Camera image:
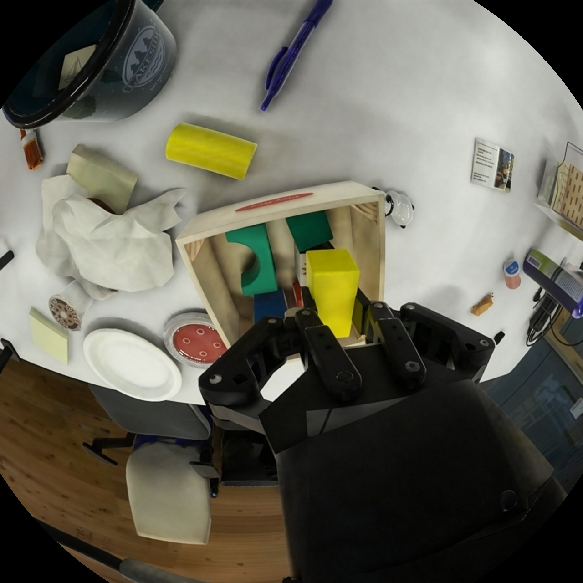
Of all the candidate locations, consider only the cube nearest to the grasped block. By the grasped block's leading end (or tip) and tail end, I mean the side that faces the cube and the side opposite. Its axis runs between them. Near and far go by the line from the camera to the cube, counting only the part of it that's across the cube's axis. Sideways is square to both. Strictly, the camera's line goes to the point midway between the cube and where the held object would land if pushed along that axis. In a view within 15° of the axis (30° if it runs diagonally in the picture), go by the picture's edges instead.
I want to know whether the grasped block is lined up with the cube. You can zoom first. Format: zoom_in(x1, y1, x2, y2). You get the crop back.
zoom_in(250, 230, 380, 360)
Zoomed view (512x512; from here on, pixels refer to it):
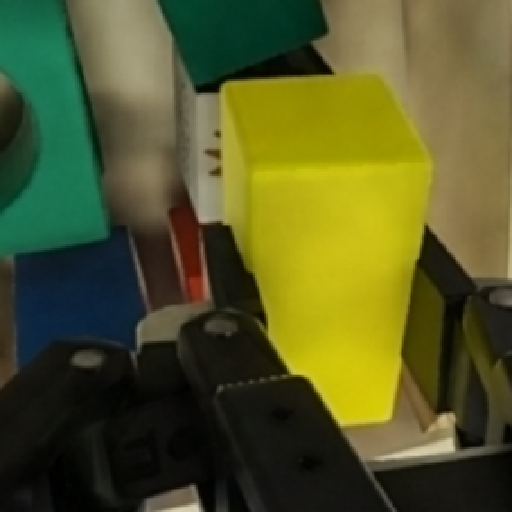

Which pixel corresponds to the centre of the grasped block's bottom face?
(297, 213)

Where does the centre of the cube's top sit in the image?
(270, 155)

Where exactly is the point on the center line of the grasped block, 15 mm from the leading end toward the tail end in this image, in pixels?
(311, 263)

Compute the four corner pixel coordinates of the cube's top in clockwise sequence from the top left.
(194, 92), (347, 82), (336, 212), (196, 225)

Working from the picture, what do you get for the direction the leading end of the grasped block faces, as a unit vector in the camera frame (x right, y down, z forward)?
[-0.06, -0.62, 0.78]

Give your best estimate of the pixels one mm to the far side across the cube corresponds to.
4.2

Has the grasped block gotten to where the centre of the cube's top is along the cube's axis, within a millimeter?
no

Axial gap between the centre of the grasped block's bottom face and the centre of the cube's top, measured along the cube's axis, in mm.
16.8 mm

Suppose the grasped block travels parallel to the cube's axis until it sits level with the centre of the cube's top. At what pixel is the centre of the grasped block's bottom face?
(277, 169)

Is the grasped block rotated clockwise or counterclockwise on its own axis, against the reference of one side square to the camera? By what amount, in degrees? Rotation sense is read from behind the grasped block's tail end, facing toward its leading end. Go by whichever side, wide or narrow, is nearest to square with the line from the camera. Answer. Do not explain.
15 degrees clockwise

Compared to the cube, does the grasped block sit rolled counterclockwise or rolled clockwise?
counterclockwise

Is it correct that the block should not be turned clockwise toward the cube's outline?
No

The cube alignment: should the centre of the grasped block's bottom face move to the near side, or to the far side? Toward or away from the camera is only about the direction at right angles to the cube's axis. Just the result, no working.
near side

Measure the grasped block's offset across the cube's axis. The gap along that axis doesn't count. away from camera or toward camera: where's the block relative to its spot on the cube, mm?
away from camera, 3.9 mm

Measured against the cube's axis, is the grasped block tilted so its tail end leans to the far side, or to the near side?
far side

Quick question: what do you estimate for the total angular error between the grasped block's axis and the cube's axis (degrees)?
6
